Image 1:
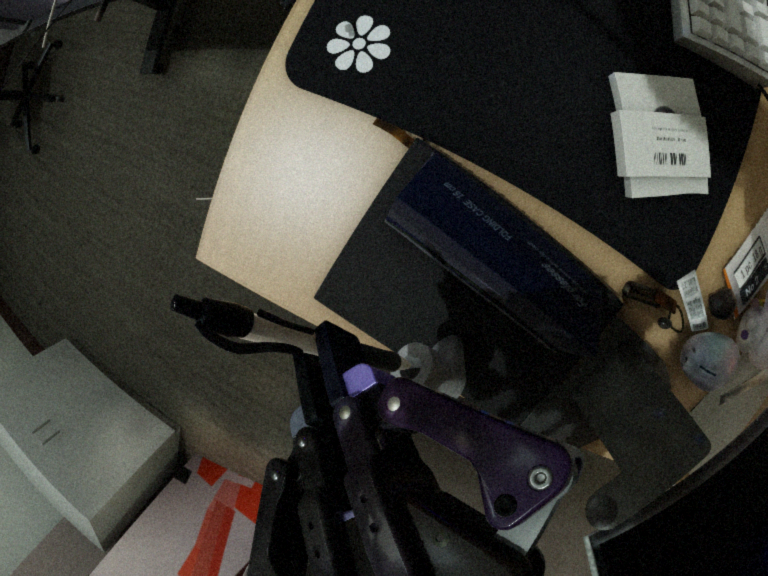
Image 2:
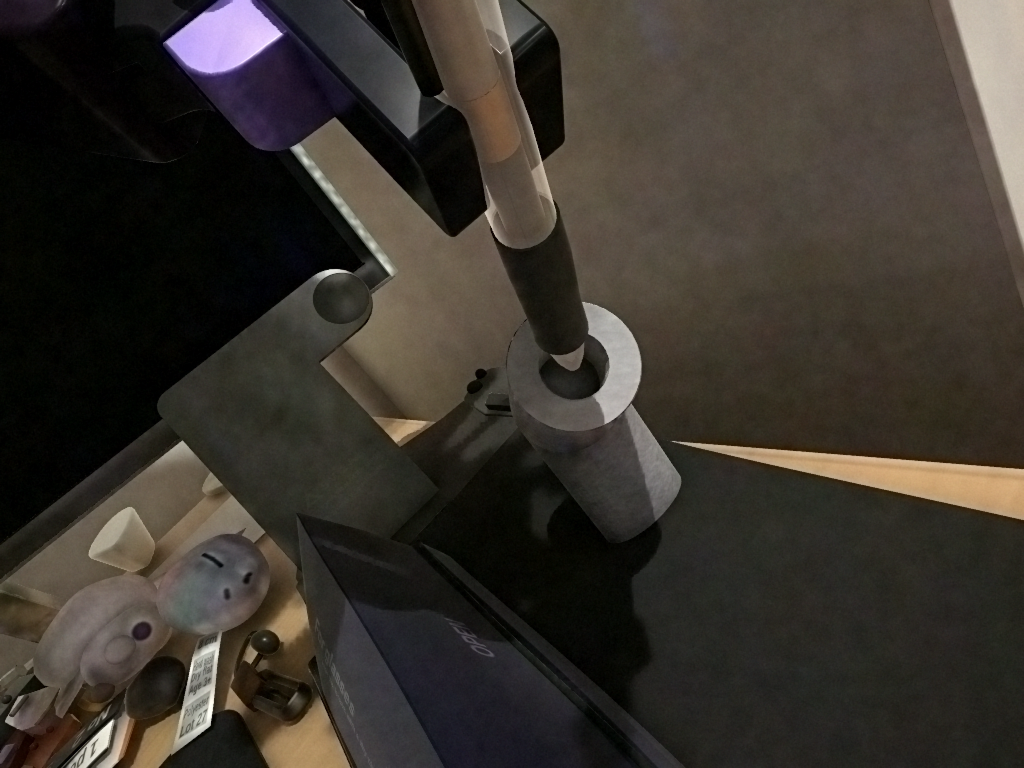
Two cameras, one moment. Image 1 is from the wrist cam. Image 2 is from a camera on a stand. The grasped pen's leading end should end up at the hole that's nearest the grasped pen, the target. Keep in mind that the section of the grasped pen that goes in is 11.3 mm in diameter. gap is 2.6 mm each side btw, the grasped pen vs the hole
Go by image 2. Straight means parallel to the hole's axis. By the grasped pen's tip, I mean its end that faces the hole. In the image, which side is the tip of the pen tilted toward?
Right
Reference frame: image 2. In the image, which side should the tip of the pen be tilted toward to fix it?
Left
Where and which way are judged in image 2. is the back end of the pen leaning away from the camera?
yes
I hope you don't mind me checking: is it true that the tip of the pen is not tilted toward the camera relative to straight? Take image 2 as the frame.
No
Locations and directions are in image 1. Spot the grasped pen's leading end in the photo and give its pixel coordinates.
(408, 365)
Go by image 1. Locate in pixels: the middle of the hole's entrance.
(410, 366)
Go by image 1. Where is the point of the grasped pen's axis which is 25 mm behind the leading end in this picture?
(385, 360)
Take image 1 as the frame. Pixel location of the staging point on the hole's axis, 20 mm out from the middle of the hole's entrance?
(388, 357)
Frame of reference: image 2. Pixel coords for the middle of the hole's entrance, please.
(573, 364)
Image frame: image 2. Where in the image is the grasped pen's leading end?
(572, 363)
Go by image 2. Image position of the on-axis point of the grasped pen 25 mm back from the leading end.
(554, 313)
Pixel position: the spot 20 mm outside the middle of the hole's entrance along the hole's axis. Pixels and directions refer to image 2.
(581, 339)
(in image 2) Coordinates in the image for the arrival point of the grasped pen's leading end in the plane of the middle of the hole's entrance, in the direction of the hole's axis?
(572, 366)
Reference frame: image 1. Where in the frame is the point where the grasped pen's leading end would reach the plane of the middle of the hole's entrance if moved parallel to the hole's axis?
(410, 366)
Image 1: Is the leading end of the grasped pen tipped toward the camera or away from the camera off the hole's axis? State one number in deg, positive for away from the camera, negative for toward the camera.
14
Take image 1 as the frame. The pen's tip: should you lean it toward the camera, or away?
toward
